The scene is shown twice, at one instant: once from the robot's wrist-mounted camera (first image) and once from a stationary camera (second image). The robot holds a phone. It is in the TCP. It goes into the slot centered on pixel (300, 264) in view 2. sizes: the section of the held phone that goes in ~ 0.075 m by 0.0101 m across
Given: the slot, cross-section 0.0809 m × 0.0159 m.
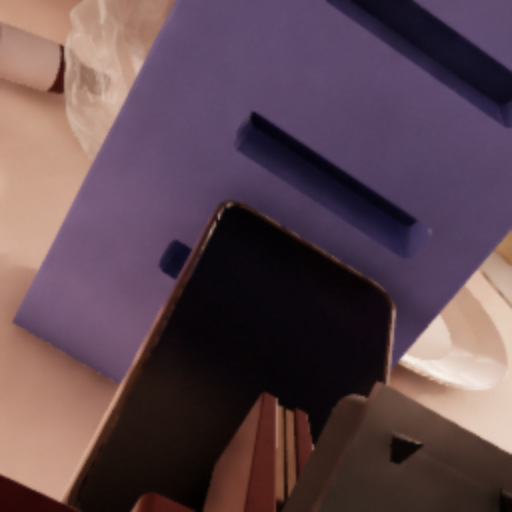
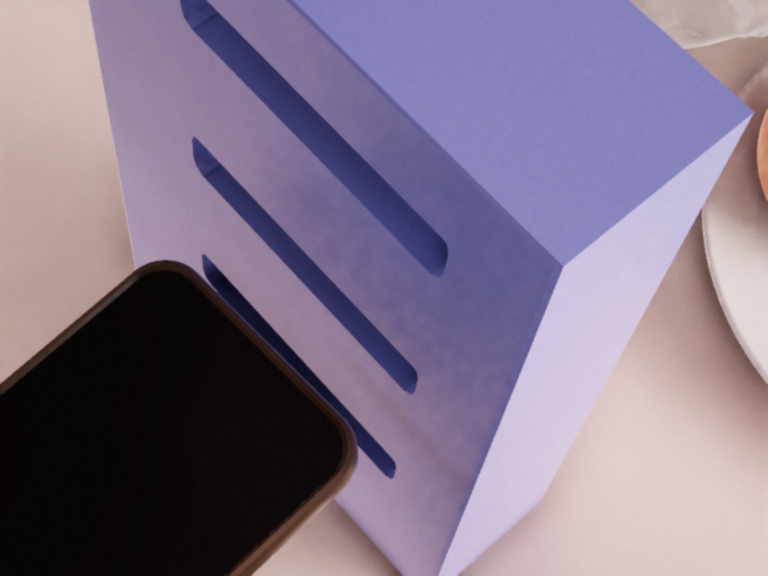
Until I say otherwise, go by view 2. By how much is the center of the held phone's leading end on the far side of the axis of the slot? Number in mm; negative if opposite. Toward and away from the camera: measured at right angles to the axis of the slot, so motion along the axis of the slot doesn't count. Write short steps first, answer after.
View 2: leading end at (270, 347), slot at (300, 264)
View 1: leading end at (307, 252), slot at (332, 188)
Let g be the gap along the axis, d the offset away from view 2's camera, and s the offset downward in view 2
s ≈ 11.5 mm
In view 2 it looks 18.1 mm out along the axis: 0.95 g + 0.31 d - 0.01 s = 18.1
In view 1 it looks 25.0 mm out along the axis: 0.34 g + 0.76 d + 0.56 s = 25.0
Solving: g = 13.1 mm, d = 18.6 mm
Answer: 18.6

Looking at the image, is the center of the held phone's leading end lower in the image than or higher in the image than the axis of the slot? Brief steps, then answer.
Leading end at (270, 347), slot at (300, 264)
Gap along the axis ≈ 13.0 mm
Pushed straight in, it lands at (310, 316)
Its miss has a component of 47.6 px down in the image
Scale that way ≈ 4.15 px/mm
Offset = 47.6 / 4.15 = 11.5 mm
Answer: Lower

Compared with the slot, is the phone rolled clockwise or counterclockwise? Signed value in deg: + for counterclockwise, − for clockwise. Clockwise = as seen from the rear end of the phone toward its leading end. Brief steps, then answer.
Across its leading end, its midline runs from (184, 262) to (360, 437)
Matched to the slot, that would run from (183, 261) to (360, 437)
So it's rolled about 0°
Answer: 0

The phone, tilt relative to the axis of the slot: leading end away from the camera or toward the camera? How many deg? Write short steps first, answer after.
Leading end at (270, 347)
50 mm back along its center line: (113, 487)
If it were straight, that would be at (104, 473)
The difference has a component of 2.0 px away from the camera
At about 0.54 px/mm, that's 2.0 / 0.54 = 3.7 mm
Its rear end leans asin(3.7 / 50) = 4° that way, so its leading end points toward the camera
Answer: 4° toward
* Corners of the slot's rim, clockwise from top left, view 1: (250, 108), (434, 231), (409, 262), (228, 144)
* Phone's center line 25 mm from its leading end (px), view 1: (297, 288)
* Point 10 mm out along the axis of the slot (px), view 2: (267, 289)
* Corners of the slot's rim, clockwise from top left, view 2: (191, 132), (419, 373), (412, 399), (194, 167)
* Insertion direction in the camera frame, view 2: [0.74, -0.57, 0.34]
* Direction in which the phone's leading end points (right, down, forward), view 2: [0.72, -0.65, 0.27]
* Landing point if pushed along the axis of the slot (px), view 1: (311, 238)
